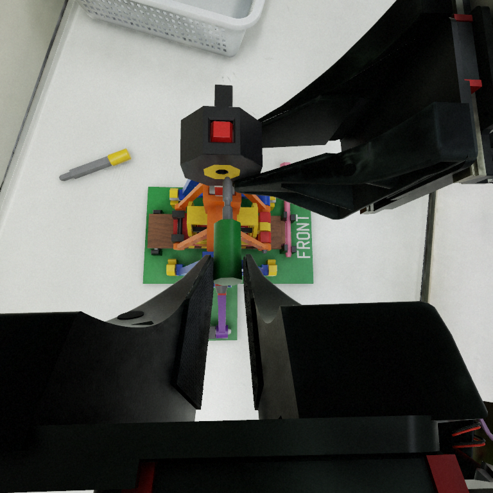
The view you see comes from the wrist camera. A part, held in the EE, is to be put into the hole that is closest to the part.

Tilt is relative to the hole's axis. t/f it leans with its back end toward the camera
true

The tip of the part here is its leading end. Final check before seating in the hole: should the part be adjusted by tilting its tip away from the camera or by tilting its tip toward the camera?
It should be adjusted by tilting its tip 16° toward the camera.

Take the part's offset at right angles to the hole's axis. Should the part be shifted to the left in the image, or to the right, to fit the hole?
It should be shifted to the left.
